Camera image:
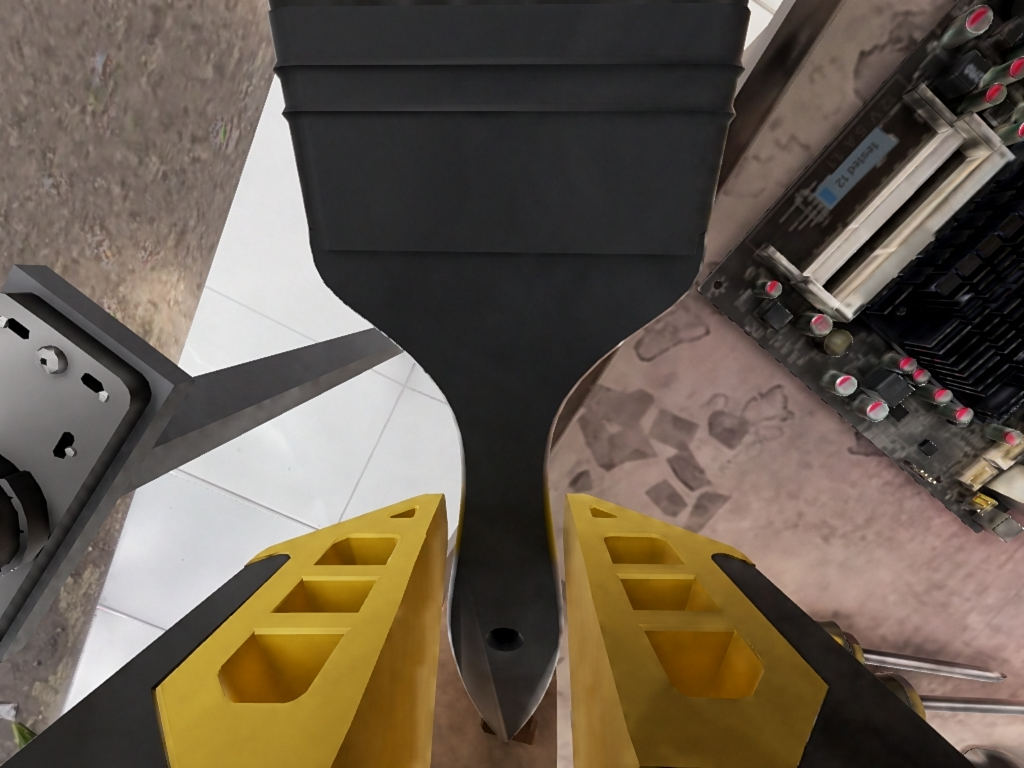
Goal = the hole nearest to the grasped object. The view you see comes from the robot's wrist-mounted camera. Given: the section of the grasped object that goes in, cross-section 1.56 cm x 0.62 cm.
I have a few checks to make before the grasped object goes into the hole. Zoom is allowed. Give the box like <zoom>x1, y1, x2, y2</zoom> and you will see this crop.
<zoom>410, 498, 680, 768</zoom>
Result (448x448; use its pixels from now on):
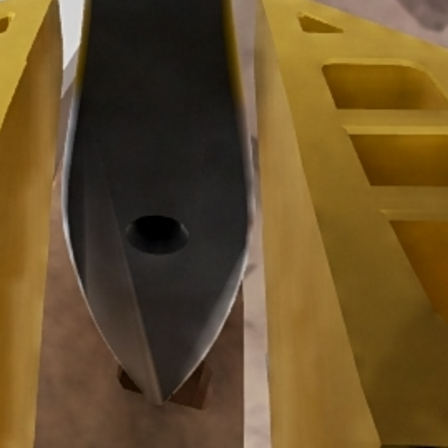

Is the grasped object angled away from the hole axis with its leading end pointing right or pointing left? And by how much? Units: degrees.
Right, 9 degrees

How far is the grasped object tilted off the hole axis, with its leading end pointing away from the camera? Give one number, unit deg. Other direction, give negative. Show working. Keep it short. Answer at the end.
Leading end at (158,390)
50 mm back along its center line: (158,220)
If it were straight, that would be at (221,176)
The difference has a component of 54.5 px towards the camera
At about 4.49 px/mm, that's 54.5 / 4.49 = 12.1 mm
Its rear end leans asin(12.1 / 50) = 14° that way, so its leading end points away from the camera
Answer: 14

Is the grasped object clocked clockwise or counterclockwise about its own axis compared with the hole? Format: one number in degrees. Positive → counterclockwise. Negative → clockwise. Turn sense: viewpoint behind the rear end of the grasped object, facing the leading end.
4

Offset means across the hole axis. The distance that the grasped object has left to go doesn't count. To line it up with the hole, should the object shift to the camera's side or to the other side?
the other side

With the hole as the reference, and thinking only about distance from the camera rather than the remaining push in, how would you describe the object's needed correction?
Further from the camera
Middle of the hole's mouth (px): (165,374)
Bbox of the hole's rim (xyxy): [115, 338, 213, 413]
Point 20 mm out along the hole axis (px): (188,296)
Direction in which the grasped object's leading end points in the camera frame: [-0.01, 0.90, 0.43]
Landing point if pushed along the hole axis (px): (156,396)
